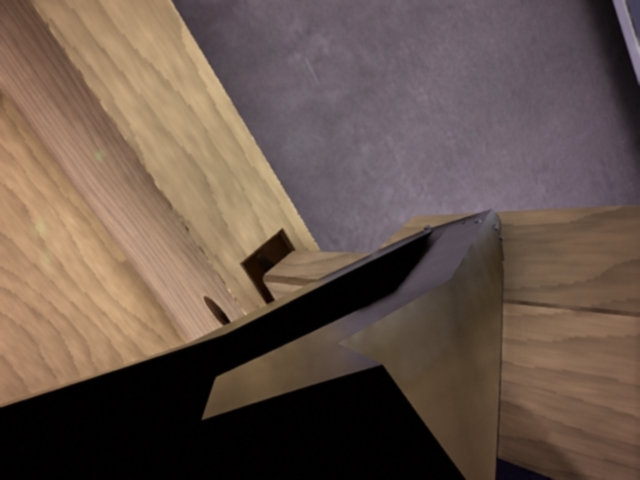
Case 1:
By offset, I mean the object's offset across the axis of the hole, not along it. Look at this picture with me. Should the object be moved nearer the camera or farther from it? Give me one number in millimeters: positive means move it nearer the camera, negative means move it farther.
+2.3 mm
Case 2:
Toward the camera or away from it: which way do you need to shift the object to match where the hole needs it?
Toward
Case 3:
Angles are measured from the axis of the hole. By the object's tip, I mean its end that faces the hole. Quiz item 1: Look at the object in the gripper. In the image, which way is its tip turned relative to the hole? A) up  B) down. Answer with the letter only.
B
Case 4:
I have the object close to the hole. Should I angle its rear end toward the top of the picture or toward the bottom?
Bottom
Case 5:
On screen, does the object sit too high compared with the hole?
No
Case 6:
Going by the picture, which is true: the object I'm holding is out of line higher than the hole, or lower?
lower
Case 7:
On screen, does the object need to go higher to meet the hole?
Yes
